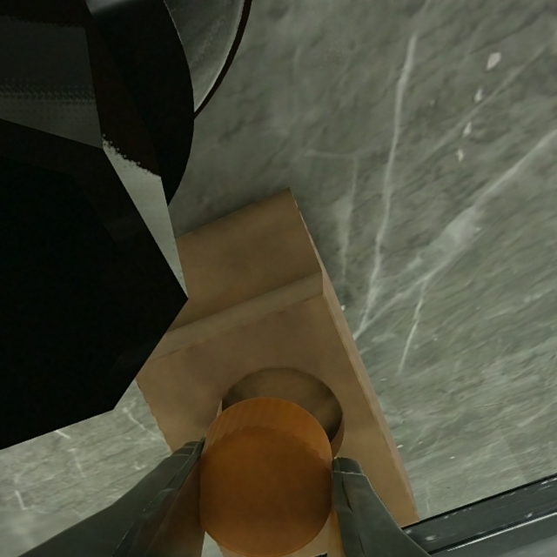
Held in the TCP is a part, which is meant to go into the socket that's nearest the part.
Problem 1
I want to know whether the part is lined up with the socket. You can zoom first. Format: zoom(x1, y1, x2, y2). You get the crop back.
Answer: zoom(90, 267, 380, 557)
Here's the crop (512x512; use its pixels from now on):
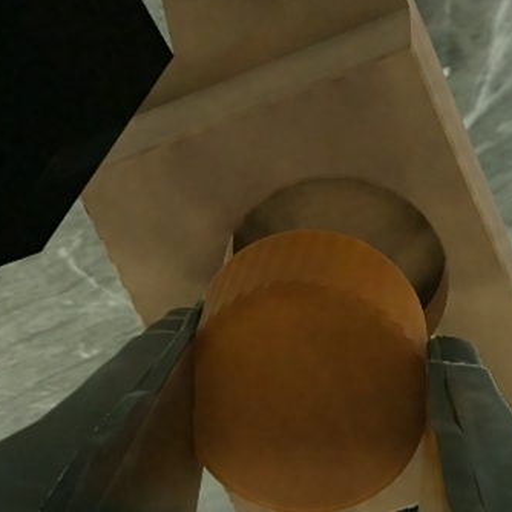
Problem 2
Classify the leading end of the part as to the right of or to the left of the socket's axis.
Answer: Left
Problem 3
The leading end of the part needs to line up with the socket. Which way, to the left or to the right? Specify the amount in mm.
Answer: 2.2 mm right
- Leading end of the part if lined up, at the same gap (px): [331, 320]
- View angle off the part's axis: 26°
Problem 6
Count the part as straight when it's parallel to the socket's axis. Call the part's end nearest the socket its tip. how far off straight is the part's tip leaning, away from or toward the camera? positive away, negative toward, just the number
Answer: +3°
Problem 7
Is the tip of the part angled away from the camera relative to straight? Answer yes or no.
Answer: yes
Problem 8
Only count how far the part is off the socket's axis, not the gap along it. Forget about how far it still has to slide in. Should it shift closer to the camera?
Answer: Yes
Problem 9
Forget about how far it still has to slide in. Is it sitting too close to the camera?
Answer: No
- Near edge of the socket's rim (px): [348, 175]
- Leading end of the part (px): [310, 340]
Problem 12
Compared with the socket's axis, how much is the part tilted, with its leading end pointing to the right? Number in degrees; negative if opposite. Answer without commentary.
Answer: 0
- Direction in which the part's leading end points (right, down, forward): [0.04, -0.18, 0.98]
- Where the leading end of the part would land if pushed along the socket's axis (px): [316, 299]
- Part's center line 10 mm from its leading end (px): [305, 379]
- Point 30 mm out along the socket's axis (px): [321, 411]
